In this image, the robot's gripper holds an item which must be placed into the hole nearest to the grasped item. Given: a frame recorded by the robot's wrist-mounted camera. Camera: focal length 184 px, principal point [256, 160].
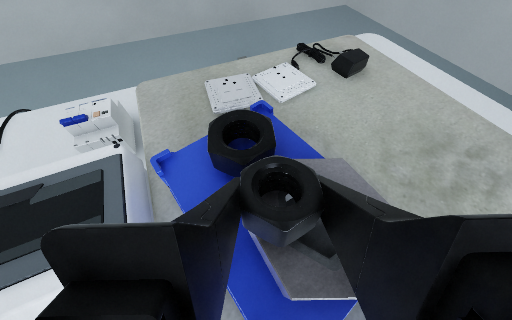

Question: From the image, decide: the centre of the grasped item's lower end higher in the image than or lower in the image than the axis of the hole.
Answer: Higher

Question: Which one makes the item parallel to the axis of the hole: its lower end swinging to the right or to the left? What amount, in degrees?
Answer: Left, 1°

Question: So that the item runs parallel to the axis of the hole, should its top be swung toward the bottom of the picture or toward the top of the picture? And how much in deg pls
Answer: Down, 9°
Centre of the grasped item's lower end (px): [276, 209]
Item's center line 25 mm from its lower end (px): [280, 186]
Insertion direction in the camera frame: [-0.01, 0.55, 0.84]
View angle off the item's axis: 28°
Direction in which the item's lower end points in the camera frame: [0.02, 0.67, 0.74]
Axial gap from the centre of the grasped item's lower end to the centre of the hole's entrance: 3.6 mm
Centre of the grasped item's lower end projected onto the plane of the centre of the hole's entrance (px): [276, 211]
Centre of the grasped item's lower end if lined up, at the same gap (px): [324, 212]
